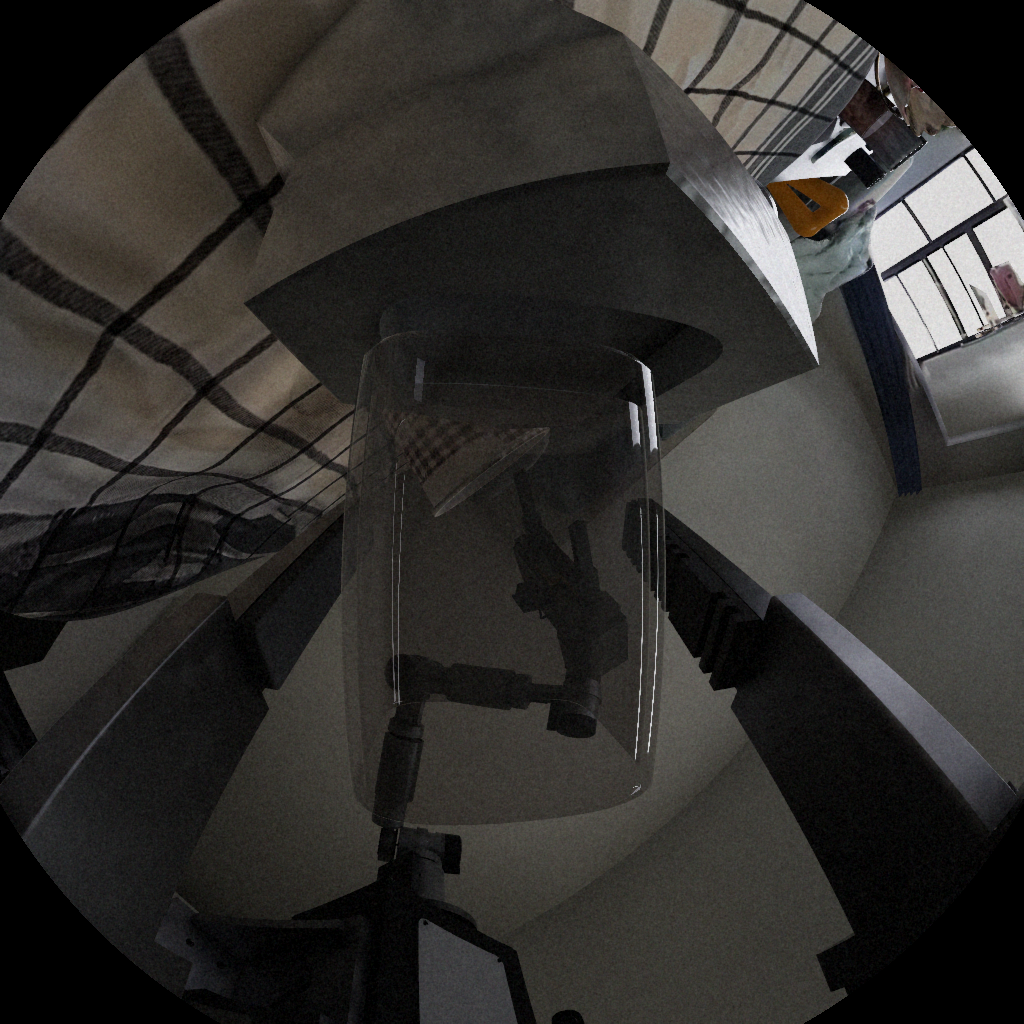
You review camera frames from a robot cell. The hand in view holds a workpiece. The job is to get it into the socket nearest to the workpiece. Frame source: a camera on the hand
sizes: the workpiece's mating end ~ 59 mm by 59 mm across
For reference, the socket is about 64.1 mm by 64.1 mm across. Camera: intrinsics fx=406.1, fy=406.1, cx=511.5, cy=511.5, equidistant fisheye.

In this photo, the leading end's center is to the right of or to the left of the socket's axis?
left
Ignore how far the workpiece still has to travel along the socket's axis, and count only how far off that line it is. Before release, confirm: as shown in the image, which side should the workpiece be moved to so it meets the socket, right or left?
Right
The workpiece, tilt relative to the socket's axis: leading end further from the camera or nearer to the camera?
further
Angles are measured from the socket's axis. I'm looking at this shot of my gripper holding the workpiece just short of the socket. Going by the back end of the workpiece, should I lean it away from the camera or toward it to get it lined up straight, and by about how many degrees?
Away from the camera, 4°
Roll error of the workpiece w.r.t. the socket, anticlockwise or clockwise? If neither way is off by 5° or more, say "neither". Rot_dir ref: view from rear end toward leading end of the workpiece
neither
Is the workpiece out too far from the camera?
Yes
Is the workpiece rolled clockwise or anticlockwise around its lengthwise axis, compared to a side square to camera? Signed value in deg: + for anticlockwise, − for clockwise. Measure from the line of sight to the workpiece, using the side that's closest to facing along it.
-7
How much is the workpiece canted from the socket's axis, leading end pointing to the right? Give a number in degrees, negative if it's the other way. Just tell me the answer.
-1
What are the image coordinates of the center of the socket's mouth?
(539, 373)
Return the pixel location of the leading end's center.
(500, 390)
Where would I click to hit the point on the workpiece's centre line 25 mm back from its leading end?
(498, 495)
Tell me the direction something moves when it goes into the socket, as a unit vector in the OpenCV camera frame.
[0.03, -1.00, 0.01]
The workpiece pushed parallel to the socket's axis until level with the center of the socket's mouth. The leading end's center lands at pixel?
(500, 382)
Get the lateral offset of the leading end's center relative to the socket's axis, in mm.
11.2 mm
